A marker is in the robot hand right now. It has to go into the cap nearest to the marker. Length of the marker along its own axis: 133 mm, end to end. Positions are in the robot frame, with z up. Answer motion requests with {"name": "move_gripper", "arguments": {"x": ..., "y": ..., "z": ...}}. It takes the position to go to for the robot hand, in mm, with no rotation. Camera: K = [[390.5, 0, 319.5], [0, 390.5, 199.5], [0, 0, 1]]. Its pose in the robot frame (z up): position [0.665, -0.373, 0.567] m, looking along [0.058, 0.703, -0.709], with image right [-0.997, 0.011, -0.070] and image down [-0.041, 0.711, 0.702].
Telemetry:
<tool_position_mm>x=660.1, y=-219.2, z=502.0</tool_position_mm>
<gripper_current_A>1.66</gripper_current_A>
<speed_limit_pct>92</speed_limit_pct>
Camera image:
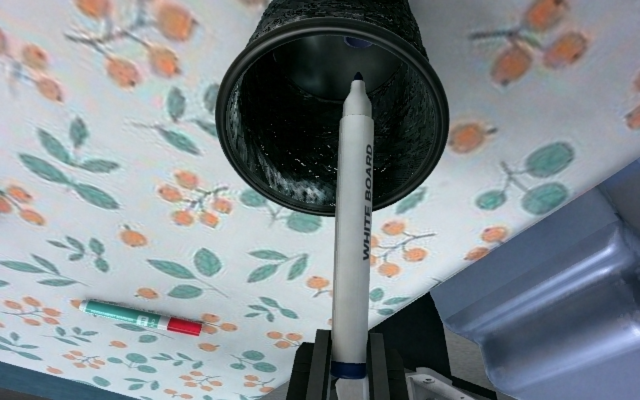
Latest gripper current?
1.66 A

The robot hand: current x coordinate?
660.1 mm
